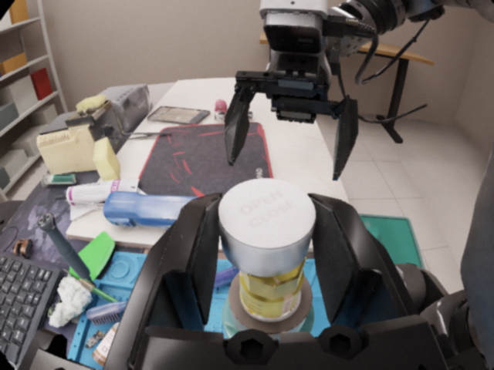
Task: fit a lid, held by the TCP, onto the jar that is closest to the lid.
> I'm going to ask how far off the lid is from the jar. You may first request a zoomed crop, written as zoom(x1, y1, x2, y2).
zoom(160, 180, 340, 360)
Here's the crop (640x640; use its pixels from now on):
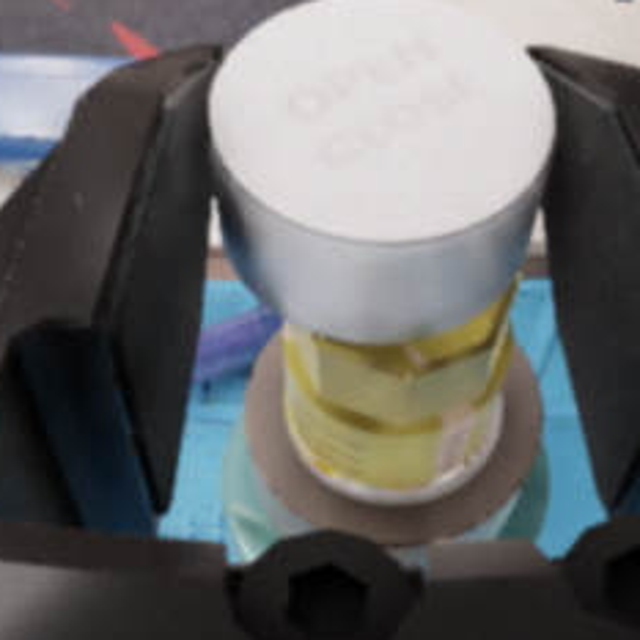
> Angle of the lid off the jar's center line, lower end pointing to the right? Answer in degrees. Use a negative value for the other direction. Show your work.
Lower end at [375, 208]
10 mm back along its center line: [379, 148]
If it were straight, that would be at [378, 148]
The difference has a component of 1.2 px to the right
At about 9.78 px/mm, that's 1.2 / 9.78 = 0.1 mm
Its tail end leans asin(0.1 / 10) = 1° that way, so its lower end points to the left
Answer: -1
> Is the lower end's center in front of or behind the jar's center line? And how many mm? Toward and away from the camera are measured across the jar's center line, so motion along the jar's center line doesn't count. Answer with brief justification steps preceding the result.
Lower end at [375, 208], jar at [404, 276]
Gap along the axis ≈ 19.0 mm
Pushed straight on, it lands at [371, 300]
Its miss has a component of 26.3 px toward the viewer
Scale that way ≈ 6.49 px/mm
Offset = 26.3 / 6.49 = 4.1 mm
Answer: 4.1 mm in front
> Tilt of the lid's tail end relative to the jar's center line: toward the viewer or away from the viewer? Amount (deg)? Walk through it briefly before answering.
Lower end at [375, 208]
10 mm back along its center line: [379, 148]
If it were straight, that would be at [378, 148]
The difference has a component of 0.1 px toward the viewer
At about 7.27 px/mm, that's 0.1 / 7.27 = 0.0 mm
Its tail end leans asin(0.0 / 10) = 0° that way
Answer: 0°
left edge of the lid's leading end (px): [221, 195]
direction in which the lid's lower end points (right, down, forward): [0.01, 0.77, 0.64]
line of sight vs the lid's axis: 38°
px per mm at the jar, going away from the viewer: 6.4
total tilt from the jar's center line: 1°
